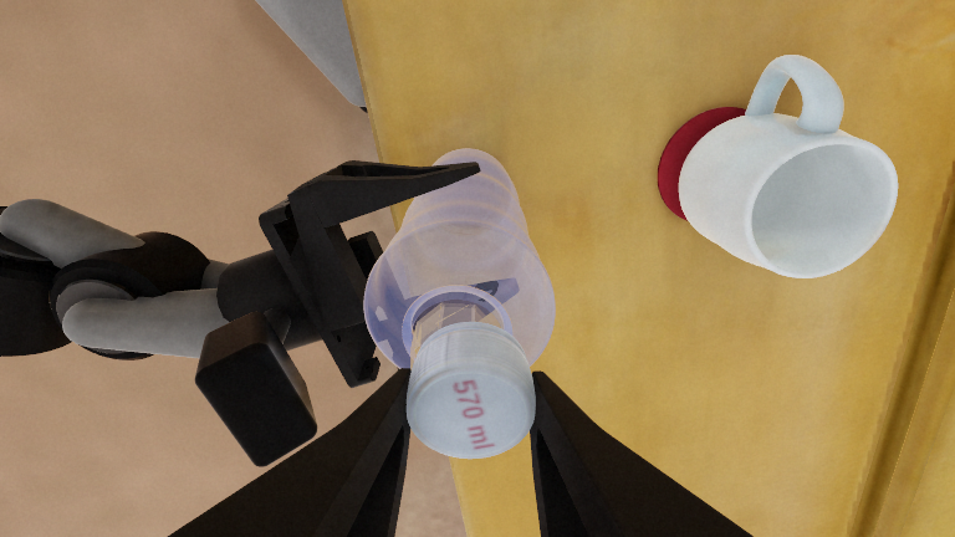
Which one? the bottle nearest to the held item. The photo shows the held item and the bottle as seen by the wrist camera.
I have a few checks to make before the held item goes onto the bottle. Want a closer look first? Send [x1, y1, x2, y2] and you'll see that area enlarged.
[360, 240, 590, 470]
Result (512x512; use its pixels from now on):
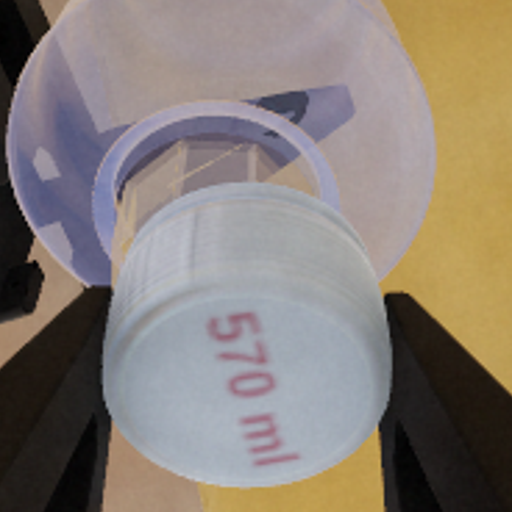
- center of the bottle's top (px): (209, 279)
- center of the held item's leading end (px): (247, 283)
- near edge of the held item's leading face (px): (254, 179)
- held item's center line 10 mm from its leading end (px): (247, 338)
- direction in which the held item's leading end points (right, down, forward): [-0.01, -0.45, 0.90]
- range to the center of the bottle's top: 12.9 cm
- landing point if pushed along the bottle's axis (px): (248, 266)

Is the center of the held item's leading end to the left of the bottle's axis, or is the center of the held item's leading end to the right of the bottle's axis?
right

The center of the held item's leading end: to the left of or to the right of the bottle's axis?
right

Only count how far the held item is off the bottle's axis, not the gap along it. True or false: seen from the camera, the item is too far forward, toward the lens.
True

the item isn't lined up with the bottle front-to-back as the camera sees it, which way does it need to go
back, away from the camera

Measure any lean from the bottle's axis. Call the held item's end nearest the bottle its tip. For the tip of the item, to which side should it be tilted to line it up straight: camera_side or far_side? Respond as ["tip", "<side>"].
["tip", "far_side"]

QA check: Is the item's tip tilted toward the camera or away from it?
The tip is tilted 4° toward the camera.
